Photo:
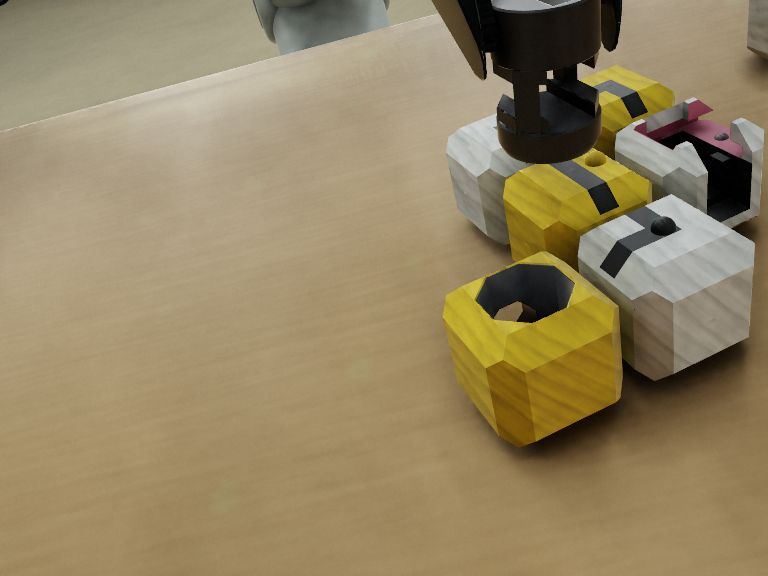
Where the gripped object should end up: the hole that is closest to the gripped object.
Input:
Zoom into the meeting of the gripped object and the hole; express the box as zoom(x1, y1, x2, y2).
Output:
zoom(338, 0, 768, 430)
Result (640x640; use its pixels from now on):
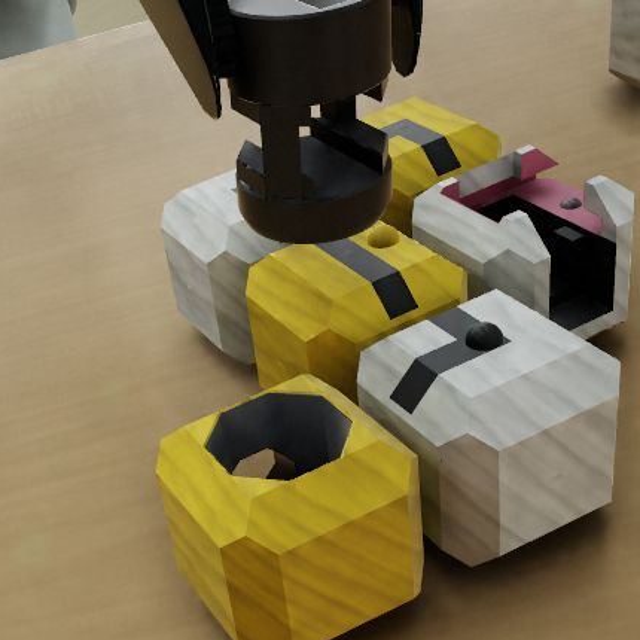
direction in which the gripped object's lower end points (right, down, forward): [0.17, 0.80, 0.58]
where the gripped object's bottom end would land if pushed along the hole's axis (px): (338, 424)
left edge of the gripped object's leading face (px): (241, 221)
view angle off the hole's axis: 52 deg
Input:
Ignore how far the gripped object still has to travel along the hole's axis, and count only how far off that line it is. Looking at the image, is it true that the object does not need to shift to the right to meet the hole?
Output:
Yes
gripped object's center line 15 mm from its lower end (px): (308, 85)
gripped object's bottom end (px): (314, 213)
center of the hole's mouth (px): (278, 433)
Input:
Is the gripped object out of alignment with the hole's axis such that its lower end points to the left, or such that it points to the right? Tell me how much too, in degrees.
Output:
3 deg left
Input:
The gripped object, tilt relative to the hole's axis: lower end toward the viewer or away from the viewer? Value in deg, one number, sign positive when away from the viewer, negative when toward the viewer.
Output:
0
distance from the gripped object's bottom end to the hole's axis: 0.77 cm
